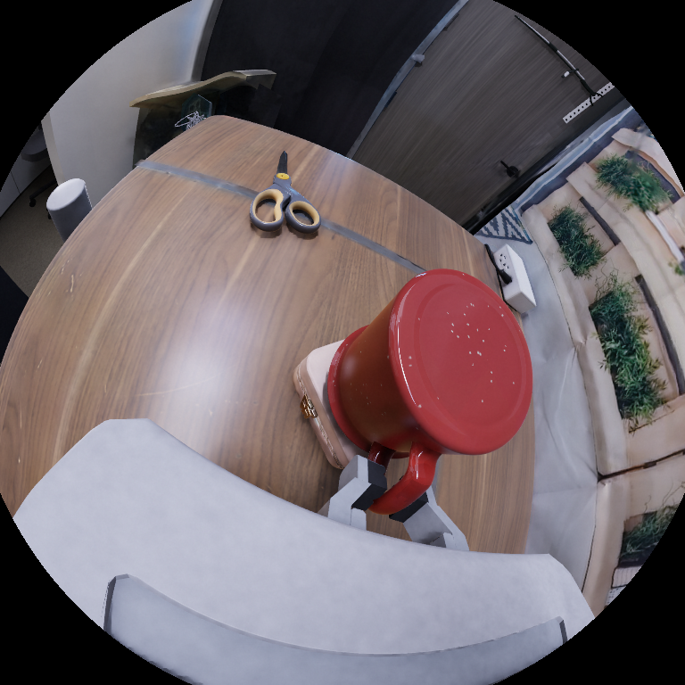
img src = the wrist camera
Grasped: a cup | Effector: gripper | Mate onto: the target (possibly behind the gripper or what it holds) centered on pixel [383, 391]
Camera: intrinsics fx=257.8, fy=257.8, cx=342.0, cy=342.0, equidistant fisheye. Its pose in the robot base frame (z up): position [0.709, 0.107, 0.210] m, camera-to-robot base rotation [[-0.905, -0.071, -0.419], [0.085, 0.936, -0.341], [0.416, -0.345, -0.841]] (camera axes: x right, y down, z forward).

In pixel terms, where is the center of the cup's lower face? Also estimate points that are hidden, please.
(395, 388)
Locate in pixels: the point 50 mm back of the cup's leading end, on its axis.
(439, 370)
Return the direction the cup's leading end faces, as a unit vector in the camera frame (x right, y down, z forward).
[-0.26, 0.33, 0.91]
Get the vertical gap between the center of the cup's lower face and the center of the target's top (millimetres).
26.8 mm
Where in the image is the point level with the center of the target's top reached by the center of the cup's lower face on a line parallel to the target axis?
(374, 395)
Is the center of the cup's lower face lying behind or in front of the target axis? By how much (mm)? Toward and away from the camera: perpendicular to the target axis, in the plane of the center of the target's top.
In front, 9.0 mm
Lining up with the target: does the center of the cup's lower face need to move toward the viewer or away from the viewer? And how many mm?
Away, 9.0 mm
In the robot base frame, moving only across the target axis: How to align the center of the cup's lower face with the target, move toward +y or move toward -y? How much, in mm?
-y, 2.7 mm
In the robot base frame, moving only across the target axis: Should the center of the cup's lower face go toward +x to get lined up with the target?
No
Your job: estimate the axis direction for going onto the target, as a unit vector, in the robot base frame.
[0.00, 0.00, -1.00]
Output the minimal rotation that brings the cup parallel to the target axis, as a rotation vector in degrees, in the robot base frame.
[1, -10, 0]
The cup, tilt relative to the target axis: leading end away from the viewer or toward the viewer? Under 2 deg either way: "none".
Away
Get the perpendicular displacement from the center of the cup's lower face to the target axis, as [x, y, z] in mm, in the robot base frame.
[-8.6, -2.7, 0.0]
